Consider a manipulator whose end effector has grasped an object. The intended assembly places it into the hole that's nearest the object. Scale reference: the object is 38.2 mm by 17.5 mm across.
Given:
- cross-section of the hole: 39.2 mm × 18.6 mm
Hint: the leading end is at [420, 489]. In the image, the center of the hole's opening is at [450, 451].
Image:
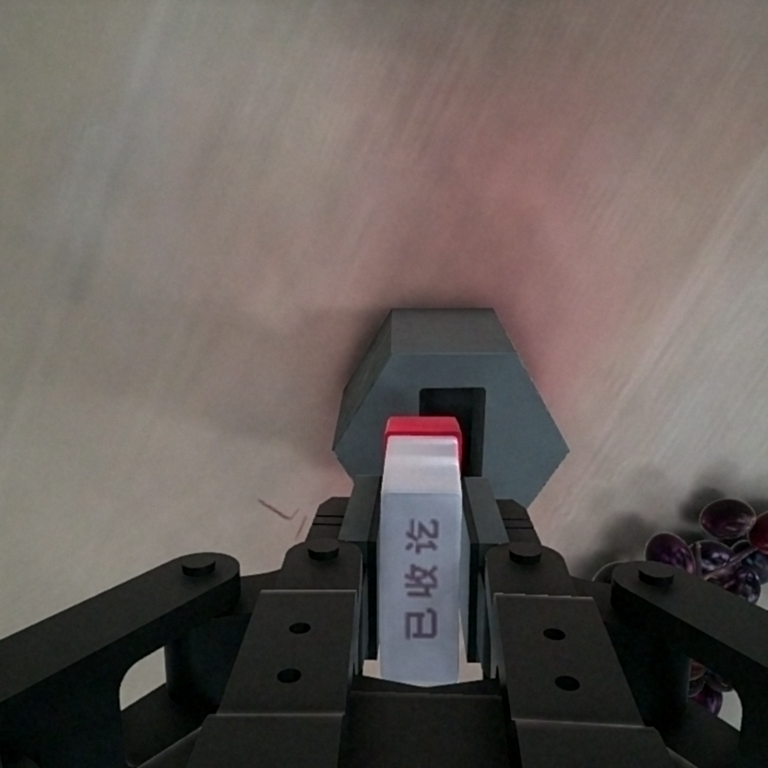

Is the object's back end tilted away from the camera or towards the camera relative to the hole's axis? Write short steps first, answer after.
If it were straight, the object would be seen about 28° from end-on
It's seen about 15° from end-on
Its back end leans 28 - 15 = 13° towards the camera, so its leading end points away from the camera
Final answer: towards

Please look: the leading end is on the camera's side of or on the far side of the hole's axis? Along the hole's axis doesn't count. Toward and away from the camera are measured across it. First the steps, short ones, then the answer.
Leading end at [420, 489], hole at [450, 451]
Gap along the axis ≈ 22.9 mm
Pushed straight in, it lands at [418, 450]
Its miss has a component of 4.3 px towards the camera
Scale that way ≈ 3.17 px/mm
Offset = 4.3 / 3.17 = 1.4 mm
Final answer: camera's side

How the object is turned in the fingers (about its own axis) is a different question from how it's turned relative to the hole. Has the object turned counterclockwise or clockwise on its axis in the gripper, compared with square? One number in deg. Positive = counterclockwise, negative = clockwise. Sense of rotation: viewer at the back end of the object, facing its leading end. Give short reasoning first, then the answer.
Across its leading end, its midline runs from [386, 488] to [455, 490]
Square in the fingers, that would run from [386, 488] to [455, 489]
So it's rolled about 1° clockwise
Final answer: -1

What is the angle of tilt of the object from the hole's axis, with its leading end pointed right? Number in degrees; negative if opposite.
0

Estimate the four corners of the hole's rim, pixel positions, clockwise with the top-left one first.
[419, 387], [486, 387], [480, 511], [417, 511]

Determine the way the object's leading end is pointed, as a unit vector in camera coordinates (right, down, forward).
[0.05, -0.12, 0.99]

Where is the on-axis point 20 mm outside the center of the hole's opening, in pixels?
[456, 484]
